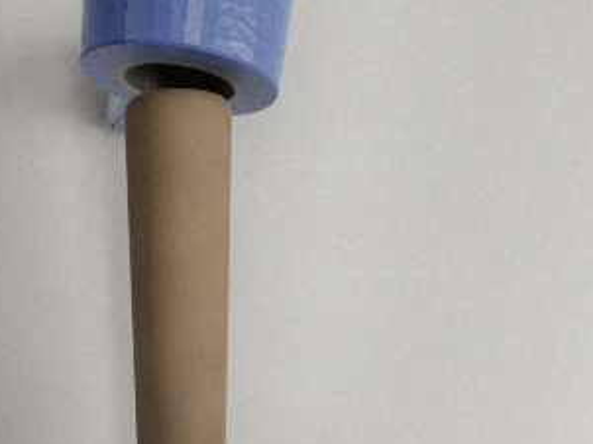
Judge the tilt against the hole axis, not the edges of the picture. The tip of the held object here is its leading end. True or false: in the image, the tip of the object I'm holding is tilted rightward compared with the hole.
False
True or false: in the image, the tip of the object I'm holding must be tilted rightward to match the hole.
True
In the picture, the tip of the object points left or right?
left
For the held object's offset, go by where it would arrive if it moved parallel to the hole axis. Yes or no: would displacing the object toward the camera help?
No
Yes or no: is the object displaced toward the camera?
Yes
